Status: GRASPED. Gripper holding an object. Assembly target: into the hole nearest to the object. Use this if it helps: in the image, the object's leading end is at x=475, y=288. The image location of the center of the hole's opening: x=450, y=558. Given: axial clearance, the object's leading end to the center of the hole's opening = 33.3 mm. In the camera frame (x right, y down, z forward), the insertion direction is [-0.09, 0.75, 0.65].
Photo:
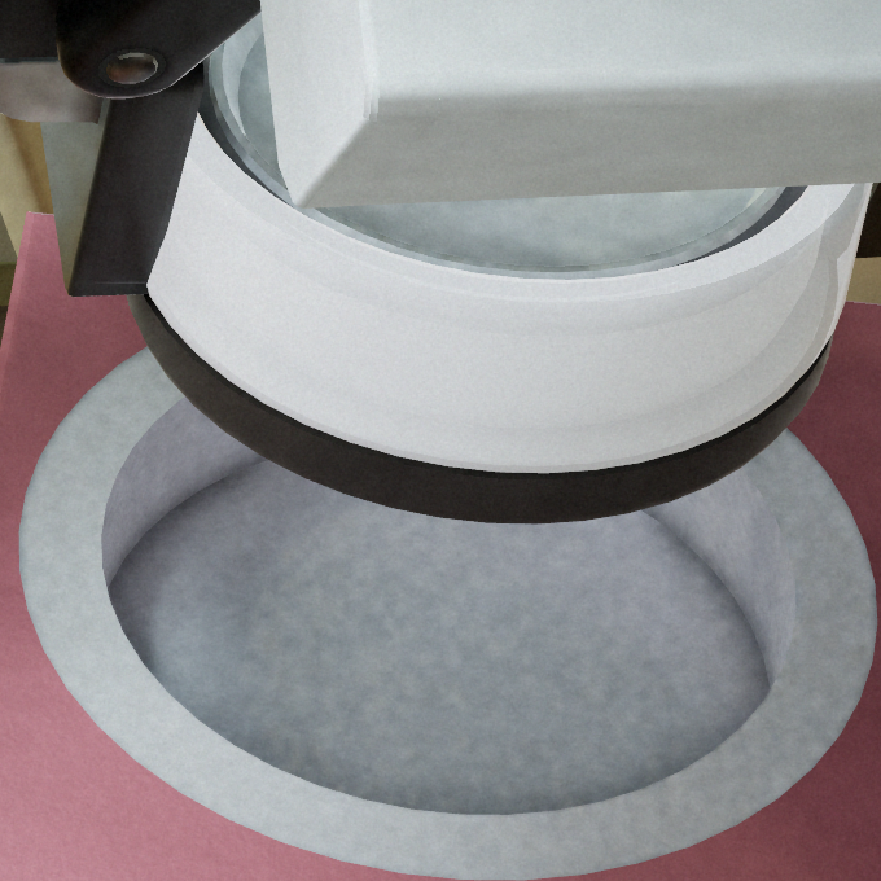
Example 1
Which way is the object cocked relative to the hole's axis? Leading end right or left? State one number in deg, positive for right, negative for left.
-0.4
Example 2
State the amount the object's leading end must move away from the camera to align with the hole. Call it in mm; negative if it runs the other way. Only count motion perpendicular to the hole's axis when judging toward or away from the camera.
-3.5
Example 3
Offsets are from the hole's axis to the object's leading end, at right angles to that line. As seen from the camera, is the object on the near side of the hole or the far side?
far
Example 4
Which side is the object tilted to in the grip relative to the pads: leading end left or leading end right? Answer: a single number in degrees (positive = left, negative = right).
-0.2
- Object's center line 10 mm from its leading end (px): x=487, y=209
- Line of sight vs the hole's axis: 47.2 degrees
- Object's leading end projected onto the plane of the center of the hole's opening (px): x=439, y=533
